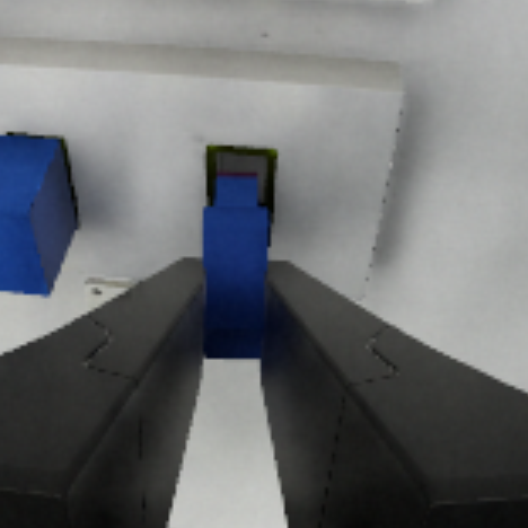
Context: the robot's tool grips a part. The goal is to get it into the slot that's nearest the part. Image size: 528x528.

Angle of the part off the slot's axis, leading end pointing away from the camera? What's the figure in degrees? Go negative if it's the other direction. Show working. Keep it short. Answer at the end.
Leading end at (236, 208)
20 mm back along its center line: (233, 308)
If it were straight, that would be at (221, 300)
The difference has a component of 6.6 px away from the camera
At about 3.99 px/mm, that's 6.6 / 3.99 = 1.7 mm
Its back end leans asin(1.7 / 20) = 5° that way, so its leading end points toward the camera
Answer: -5
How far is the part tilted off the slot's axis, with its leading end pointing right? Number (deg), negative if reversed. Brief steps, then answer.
Leading end at (236, 208)
20 mm back along its center line: (233, 308)
If it were straight, that would be at (221, 300)
The difference has a component of 12.8 px right
At about 6.56 px/mm, that's 12.8 / 6.56 = 2.0 mm
Its back end leans asin(2.0 / 20) = 6° that way, so its leading end points left
Answer: -6
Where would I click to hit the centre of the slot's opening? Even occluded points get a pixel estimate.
(240, 199)
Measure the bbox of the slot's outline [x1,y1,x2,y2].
[215, 152, 267, 242]
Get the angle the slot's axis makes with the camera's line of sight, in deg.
44 deg
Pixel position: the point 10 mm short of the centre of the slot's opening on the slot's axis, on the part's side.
(233, 242)
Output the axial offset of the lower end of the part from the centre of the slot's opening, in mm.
2.3 mm
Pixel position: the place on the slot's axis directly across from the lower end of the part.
(238, 209)
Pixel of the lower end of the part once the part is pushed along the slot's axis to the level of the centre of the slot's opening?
(237, 198)
